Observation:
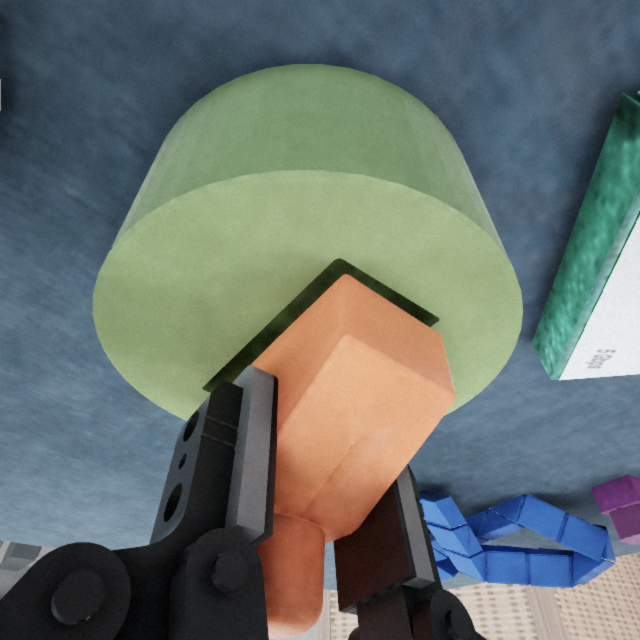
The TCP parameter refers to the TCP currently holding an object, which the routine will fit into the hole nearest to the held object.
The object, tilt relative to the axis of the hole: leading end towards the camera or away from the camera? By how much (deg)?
Away, 3°

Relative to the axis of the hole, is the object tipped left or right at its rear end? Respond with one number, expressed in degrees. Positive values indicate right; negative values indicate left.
-2

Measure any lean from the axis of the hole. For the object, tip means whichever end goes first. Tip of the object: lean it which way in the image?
Left

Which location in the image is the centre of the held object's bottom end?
[315, 370]

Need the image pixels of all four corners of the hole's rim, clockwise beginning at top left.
[200, 389], [337, 255], [441, 319], [291, 421]

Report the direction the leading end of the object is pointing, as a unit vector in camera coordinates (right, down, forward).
[0.03, -0.72, 0.70]

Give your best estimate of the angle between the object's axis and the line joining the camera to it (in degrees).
52°

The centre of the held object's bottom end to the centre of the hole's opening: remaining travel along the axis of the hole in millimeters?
4 mm

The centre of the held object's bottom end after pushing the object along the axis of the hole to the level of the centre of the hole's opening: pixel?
[315, 358]

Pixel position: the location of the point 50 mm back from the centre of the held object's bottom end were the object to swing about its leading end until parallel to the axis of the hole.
[314, 582]
